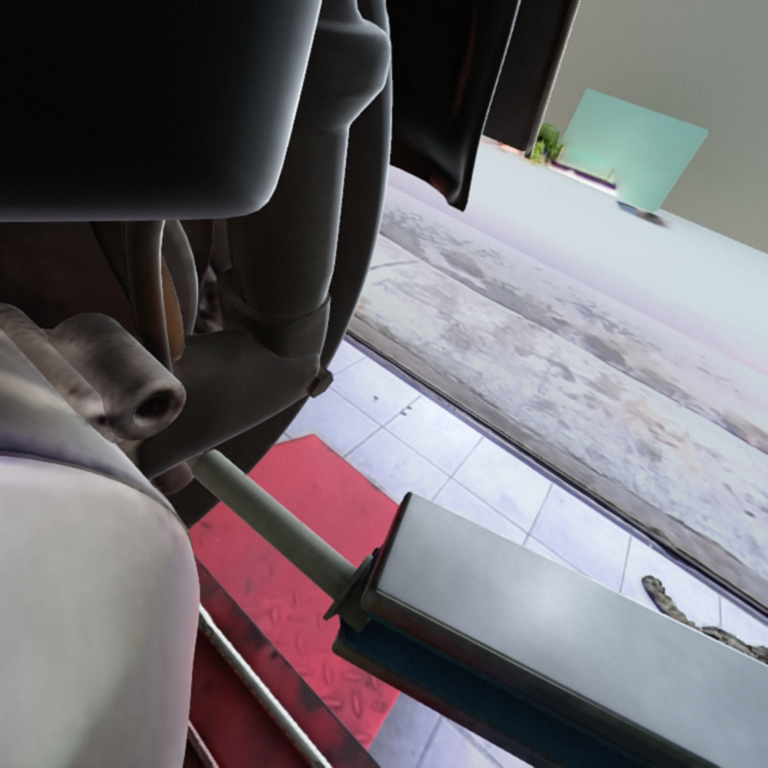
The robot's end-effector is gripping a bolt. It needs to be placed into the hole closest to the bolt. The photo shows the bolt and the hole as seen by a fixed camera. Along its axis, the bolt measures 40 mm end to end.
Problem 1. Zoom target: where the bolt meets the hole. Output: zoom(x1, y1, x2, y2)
zoom(90, 350, 340, 600)
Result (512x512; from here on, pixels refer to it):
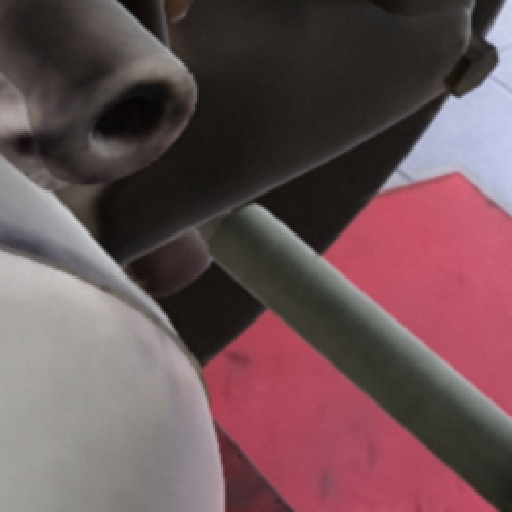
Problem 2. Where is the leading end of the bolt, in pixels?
(231, 226)
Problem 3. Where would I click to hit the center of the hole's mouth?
(127, 125)
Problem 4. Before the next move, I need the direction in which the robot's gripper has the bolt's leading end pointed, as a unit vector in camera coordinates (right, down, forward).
[-0.79, -0.57, 0.21]
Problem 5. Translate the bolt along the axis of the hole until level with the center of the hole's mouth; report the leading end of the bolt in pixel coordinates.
(128, 123)
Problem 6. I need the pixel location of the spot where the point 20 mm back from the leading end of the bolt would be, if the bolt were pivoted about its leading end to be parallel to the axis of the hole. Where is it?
(381, 377)
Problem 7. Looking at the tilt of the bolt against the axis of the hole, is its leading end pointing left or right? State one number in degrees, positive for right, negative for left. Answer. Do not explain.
-4
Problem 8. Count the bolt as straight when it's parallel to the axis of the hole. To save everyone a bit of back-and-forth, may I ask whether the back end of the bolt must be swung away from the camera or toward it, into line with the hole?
Toward
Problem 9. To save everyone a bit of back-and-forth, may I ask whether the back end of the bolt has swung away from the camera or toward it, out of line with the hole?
Away
